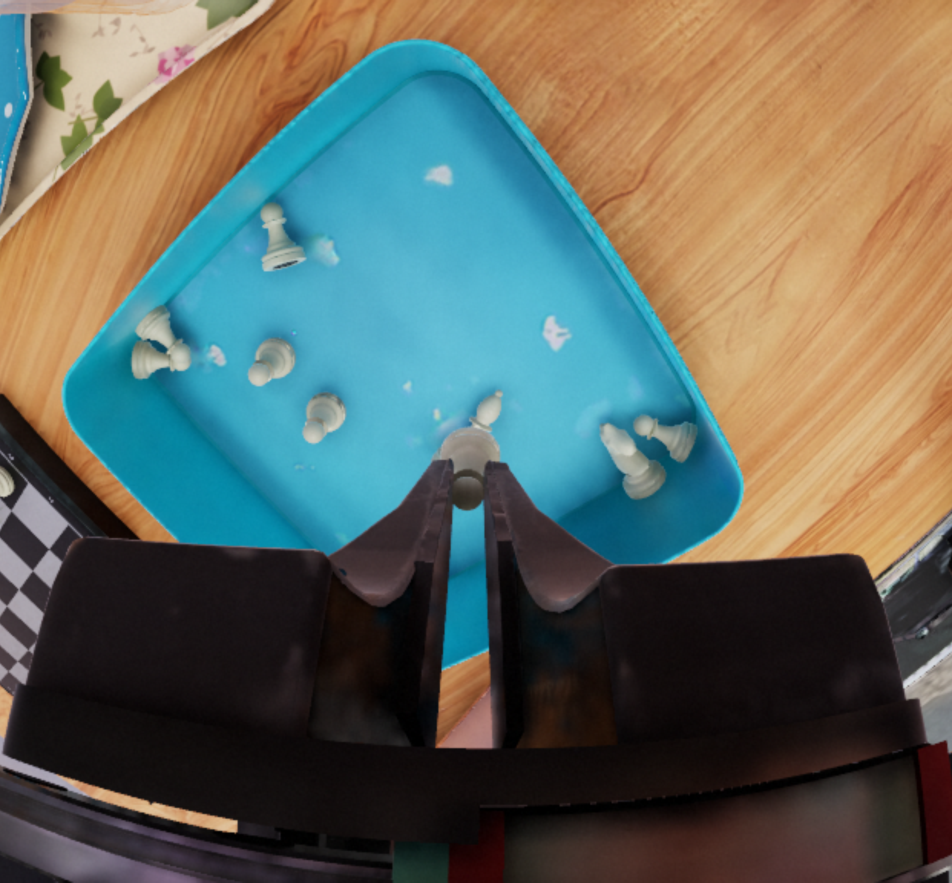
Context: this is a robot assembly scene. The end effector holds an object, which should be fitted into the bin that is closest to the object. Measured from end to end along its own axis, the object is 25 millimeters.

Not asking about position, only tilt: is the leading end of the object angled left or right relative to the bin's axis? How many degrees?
left, 0.5 degrees

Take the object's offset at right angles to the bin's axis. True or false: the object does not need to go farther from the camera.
False

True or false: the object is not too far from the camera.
True

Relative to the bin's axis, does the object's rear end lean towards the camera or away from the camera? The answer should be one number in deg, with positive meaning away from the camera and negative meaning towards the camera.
0.5

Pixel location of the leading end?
(470, 452)

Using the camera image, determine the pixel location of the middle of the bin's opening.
(379, 454)

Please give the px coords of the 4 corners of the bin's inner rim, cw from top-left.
(426, 16), (756, 509), (363, 700), (50, 401)

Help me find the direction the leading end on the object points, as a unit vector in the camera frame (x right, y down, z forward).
[0.08, -0.48, 0.87]

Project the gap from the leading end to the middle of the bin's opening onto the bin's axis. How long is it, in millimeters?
13.5 mm

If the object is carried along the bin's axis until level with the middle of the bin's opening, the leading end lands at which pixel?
(472, 430)
